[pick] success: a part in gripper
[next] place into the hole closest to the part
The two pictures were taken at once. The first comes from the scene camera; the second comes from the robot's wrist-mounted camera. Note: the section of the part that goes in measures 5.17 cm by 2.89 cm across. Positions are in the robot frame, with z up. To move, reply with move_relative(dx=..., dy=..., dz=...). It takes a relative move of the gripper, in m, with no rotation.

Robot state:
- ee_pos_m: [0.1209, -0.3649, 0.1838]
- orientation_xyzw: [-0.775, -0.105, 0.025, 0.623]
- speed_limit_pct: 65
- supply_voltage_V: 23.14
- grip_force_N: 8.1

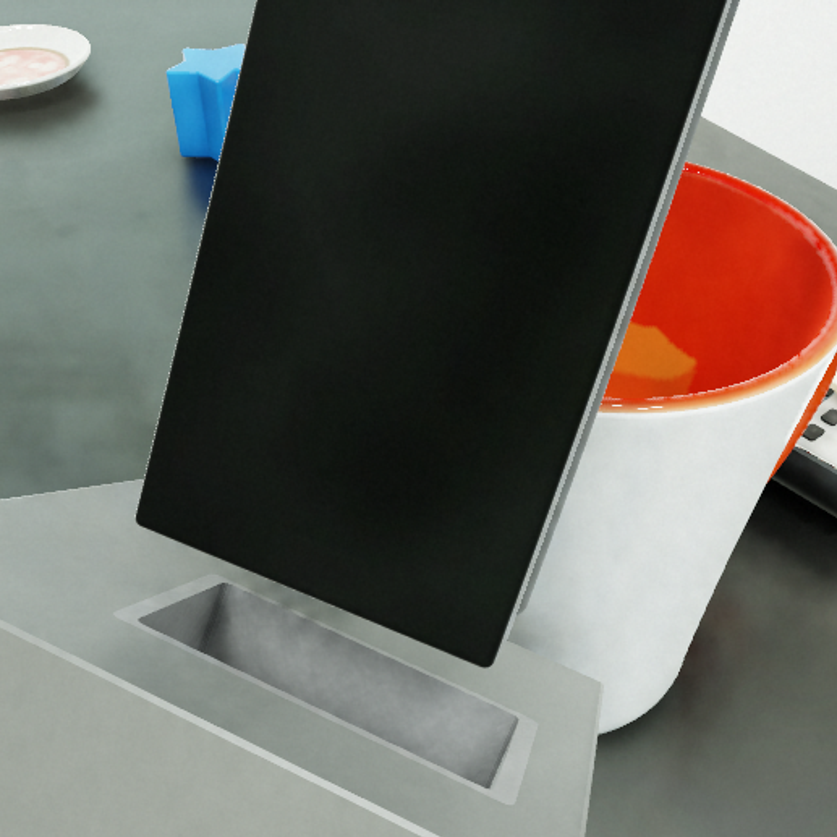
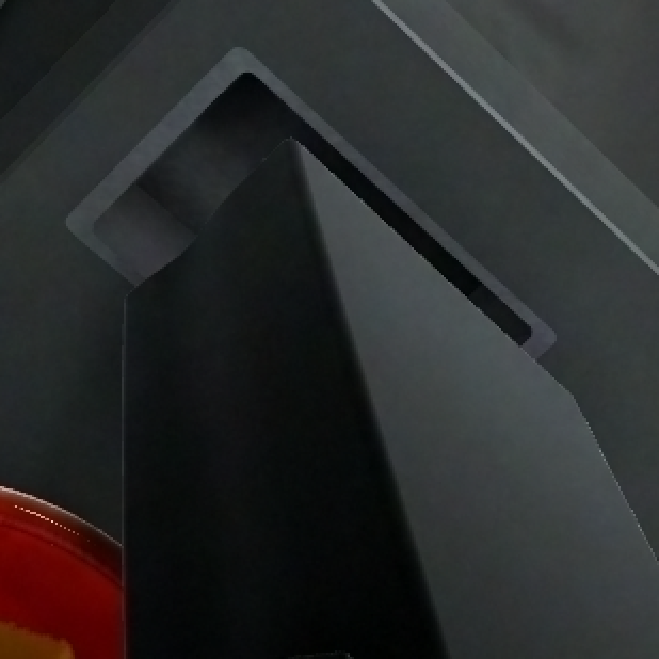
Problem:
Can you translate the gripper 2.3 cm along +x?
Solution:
move_relative(dx=0.0230, dy=0.0000, dz=0.0000)
